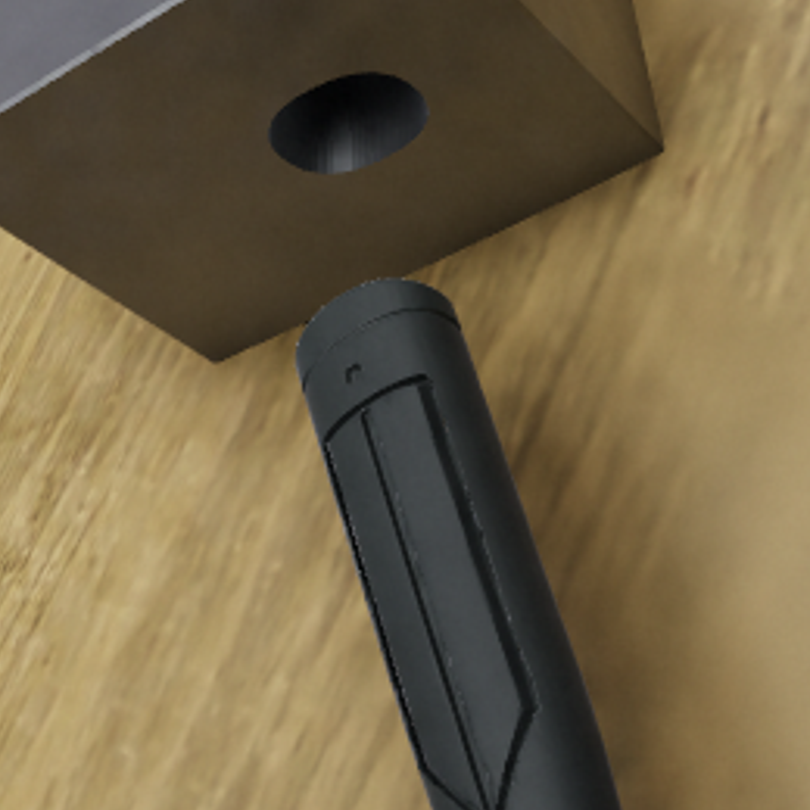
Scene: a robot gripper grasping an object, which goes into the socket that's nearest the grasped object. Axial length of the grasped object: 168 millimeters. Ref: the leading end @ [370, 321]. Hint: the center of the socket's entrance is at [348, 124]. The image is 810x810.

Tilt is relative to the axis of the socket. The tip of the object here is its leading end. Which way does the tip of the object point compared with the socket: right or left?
Left

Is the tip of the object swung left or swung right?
It's swung left.

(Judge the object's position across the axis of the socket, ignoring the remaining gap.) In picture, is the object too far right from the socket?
Yes

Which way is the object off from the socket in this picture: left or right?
right

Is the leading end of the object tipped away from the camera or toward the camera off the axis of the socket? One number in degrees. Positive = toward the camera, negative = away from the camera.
-5.8

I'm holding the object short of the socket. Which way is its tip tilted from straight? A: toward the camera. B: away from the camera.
B

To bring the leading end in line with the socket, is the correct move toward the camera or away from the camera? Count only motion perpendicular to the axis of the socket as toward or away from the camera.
toward

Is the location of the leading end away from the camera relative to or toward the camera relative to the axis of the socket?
away

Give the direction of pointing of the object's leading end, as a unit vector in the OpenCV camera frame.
[-0.22, -0.63, 0.74]

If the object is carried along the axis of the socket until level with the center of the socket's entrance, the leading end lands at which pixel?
[361, 161]
